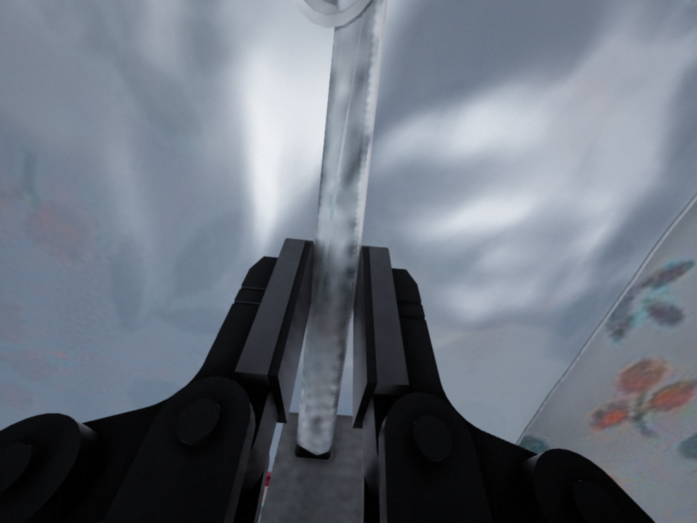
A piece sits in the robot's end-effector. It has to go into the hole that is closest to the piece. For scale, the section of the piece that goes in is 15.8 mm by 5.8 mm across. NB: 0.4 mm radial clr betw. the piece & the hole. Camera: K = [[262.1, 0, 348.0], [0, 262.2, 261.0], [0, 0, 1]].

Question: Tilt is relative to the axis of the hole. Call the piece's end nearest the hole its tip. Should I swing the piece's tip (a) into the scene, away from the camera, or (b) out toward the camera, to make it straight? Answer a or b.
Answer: b
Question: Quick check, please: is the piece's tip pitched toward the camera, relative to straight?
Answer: No
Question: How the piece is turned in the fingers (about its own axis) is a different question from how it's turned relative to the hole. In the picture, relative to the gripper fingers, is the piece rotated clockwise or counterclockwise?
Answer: It's rotated clockwise.
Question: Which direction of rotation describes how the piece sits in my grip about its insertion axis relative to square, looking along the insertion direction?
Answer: Clockwise
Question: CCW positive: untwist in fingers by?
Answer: +16°
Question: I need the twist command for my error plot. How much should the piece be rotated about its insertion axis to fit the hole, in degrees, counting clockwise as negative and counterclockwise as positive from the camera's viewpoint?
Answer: 15°
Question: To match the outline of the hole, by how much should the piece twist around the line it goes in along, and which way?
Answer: Anticlockwise, 15°.
